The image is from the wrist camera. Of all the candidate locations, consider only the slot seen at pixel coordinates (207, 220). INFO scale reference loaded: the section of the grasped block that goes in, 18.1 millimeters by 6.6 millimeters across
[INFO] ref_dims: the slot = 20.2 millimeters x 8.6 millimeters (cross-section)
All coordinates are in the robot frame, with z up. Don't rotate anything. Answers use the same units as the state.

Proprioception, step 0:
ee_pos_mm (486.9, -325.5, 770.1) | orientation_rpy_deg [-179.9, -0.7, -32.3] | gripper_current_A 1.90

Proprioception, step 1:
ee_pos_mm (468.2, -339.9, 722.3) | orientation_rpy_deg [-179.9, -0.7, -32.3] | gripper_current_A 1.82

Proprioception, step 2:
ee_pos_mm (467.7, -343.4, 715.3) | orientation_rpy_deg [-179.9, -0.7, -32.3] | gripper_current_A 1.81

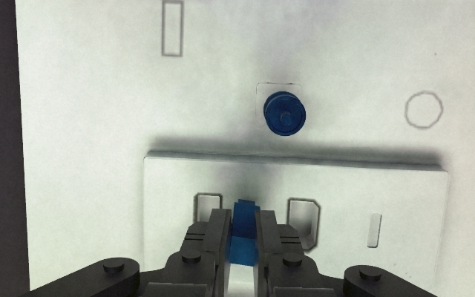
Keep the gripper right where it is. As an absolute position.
(467.7, -343.4, 715.3)
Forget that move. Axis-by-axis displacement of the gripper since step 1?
(-0.5, -3.5, -7.0)
